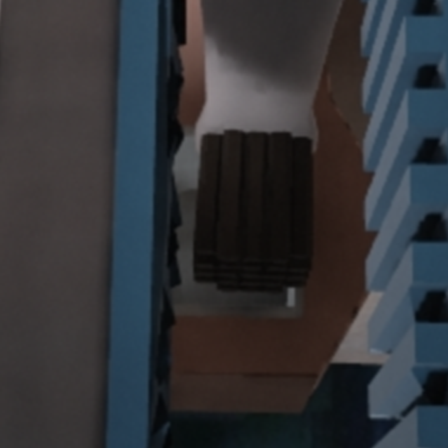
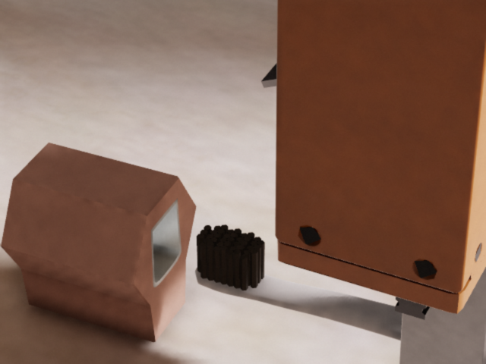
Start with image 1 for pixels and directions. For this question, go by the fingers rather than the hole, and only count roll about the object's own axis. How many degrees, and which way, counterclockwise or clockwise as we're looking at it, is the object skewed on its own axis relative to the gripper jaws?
2 degrees clockwise
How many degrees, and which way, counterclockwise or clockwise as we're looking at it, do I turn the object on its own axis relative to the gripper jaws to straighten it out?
2 degrees counterclockwise
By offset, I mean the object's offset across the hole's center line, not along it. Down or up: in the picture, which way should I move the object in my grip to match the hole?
up
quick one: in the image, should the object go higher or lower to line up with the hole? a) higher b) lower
a
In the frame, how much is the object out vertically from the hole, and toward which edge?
3 mm, toward the bottom edge
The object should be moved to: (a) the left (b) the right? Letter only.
a
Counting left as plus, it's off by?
-2 mm
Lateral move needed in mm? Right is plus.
-2 mm
